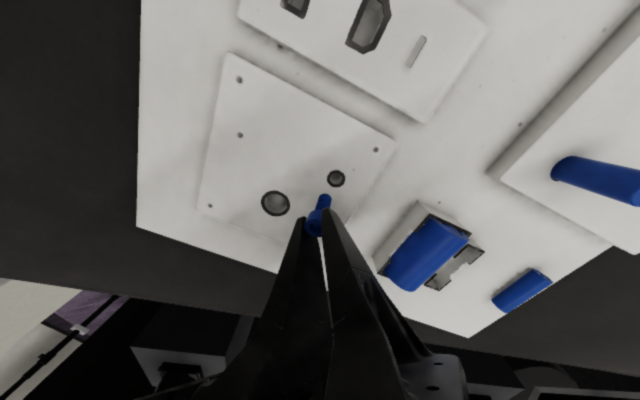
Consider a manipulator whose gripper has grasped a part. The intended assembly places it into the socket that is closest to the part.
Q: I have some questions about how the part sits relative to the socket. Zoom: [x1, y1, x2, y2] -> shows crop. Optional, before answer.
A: [290, 140, 390, 240]
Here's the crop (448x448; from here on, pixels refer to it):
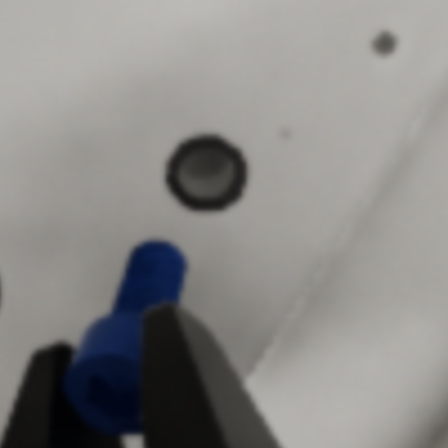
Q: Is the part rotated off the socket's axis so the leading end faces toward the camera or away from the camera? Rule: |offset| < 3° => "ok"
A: Toward
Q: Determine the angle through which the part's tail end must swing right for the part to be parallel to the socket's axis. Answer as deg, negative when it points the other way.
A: 10
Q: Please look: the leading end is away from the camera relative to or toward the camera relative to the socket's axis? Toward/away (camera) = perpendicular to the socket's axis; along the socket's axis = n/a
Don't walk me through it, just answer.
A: Away
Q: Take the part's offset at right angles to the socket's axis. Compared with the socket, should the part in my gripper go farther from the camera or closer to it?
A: It should go closer to the camera.
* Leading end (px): (158, 261)
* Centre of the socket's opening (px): (206, 174)
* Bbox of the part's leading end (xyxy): [129, 237, 186, 285]
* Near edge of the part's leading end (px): (155, 236)
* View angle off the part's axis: 34°
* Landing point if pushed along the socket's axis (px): (157, 215)
